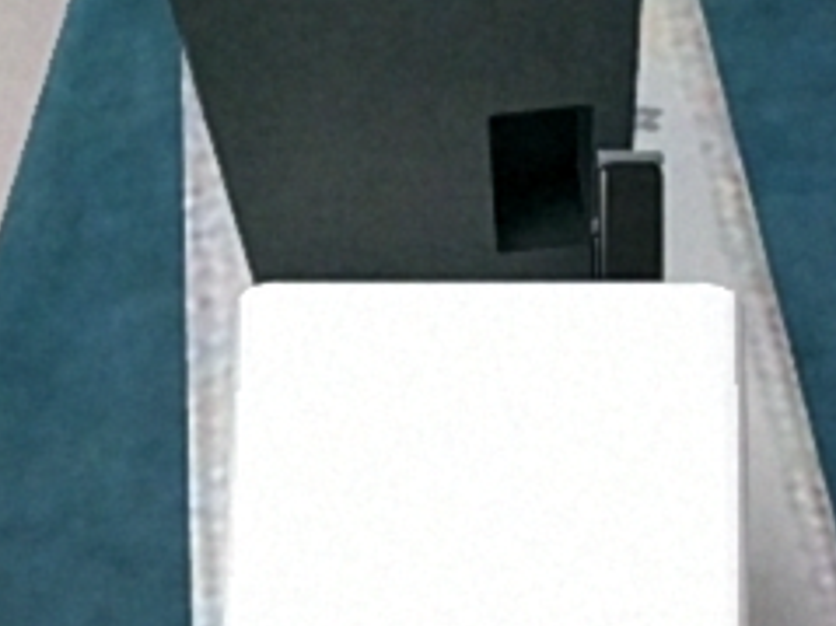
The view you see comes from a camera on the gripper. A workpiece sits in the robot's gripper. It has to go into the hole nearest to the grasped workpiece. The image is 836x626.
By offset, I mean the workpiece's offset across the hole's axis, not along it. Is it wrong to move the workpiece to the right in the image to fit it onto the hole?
Yes
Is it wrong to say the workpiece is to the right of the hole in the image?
No
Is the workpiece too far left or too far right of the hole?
right
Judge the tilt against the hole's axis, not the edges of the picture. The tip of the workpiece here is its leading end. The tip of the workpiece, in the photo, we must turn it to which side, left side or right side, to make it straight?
left
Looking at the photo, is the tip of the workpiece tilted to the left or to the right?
To the right.
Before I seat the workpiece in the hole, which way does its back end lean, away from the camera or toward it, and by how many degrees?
Away from the camera, by 16 degrees.
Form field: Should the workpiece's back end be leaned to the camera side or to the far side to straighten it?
The back end should be leaned 16° to the camera side.
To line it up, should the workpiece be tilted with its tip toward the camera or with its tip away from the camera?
Tilt it 16° with its tip away from the camera.
